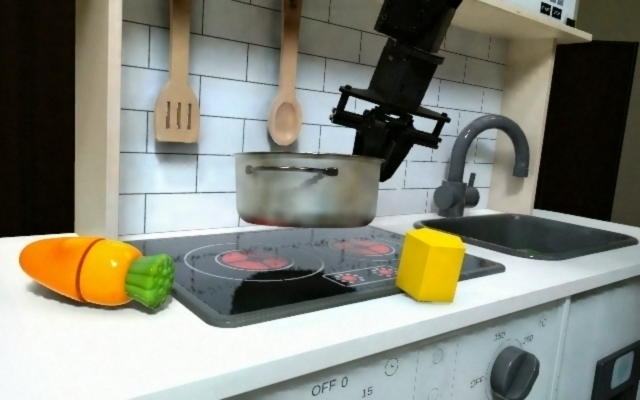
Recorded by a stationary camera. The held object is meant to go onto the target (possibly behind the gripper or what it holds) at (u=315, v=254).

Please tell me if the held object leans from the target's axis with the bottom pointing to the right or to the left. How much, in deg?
Right, 2°

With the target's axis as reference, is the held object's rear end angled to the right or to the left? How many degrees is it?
Left, 2°

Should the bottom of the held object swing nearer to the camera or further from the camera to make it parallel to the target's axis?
Further

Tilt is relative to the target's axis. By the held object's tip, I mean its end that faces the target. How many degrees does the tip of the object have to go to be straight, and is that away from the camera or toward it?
8°, away from the camera

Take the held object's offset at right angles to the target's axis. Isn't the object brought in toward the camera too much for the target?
Yes
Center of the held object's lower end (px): (306, 224)
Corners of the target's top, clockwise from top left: (122, 243), (360, 223), (498, 264), (223, 316)
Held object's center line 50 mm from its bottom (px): (308, 161)
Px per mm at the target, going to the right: 1.2
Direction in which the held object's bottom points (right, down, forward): [-0.03, 1.00, 0.01]
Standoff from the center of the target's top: 28.3 mm
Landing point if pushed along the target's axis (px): (303, 258)
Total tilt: 8°
